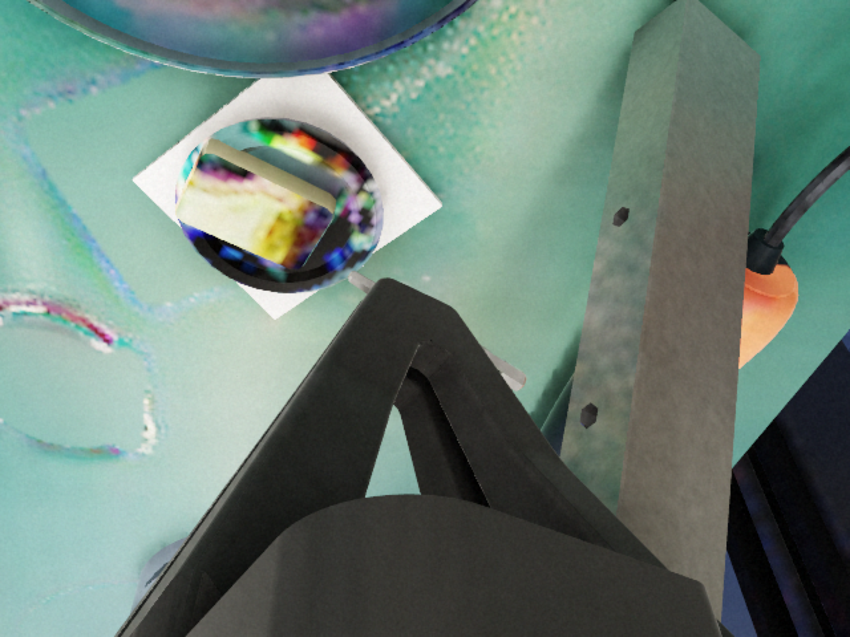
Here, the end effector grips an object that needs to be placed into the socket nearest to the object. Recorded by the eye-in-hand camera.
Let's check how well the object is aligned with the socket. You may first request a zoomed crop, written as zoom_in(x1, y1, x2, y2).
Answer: zoom_in(470, 340, 630, 500)
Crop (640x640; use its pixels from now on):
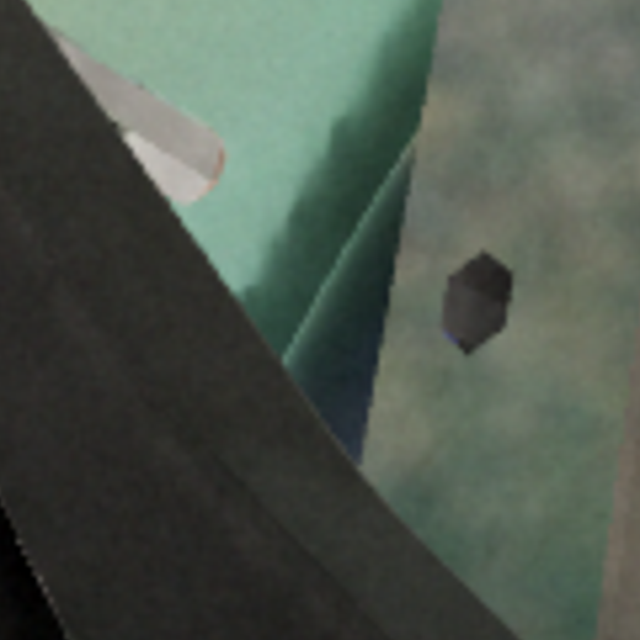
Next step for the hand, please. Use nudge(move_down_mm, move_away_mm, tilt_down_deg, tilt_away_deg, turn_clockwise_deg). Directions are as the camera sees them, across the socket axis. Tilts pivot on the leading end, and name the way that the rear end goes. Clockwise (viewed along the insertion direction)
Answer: nudge(-0.2, -2.4, 4, -7, 0)
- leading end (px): (209, 172)
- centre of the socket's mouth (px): (476, 302)
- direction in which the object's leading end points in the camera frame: [0.81, 0.51, 0.28]
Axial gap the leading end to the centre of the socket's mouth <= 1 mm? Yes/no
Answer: no
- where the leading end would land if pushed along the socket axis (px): (443, 291)
